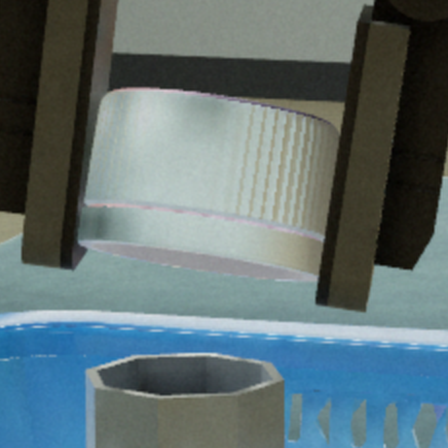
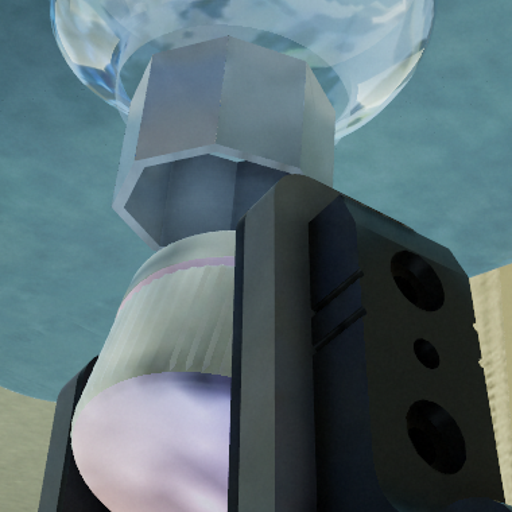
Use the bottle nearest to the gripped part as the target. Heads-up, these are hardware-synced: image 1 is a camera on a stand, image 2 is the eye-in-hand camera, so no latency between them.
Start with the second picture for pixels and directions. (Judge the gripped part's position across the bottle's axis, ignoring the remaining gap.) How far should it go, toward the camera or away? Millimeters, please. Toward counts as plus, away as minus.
+0.6 mm
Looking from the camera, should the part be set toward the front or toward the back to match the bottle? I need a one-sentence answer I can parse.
It should be set toward the front.
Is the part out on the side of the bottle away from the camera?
Yes
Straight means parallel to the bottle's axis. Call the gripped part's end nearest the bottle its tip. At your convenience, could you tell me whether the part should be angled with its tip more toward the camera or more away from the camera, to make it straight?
Toward
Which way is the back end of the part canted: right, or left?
It's canted left.
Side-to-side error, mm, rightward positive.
6.1 mm
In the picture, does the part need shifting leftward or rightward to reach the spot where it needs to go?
It needs shifting leftward.
